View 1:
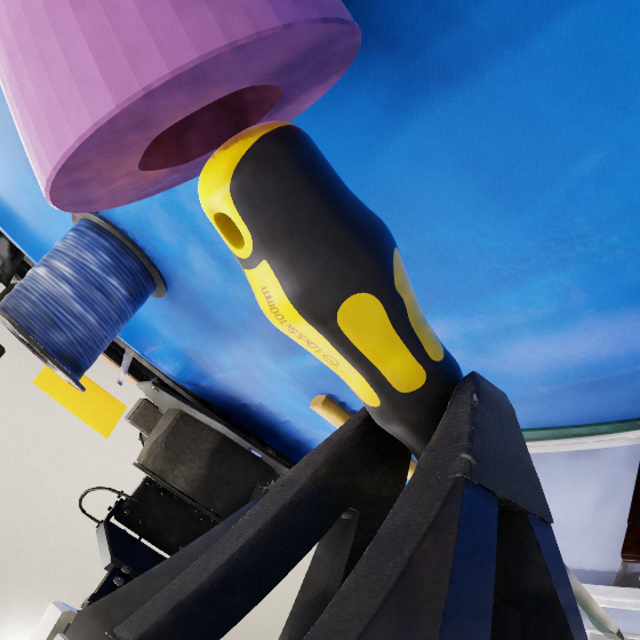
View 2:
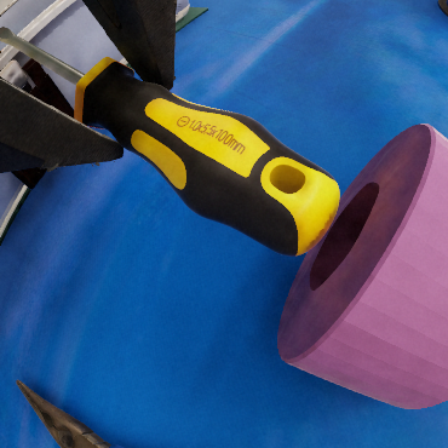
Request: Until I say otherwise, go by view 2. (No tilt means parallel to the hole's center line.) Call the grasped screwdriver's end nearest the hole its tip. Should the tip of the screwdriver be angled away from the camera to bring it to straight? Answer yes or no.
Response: yes
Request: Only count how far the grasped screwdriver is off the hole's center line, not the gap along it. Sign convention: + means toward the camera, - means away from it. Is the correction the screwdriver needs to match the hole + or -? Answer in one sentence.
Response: The correction is +.
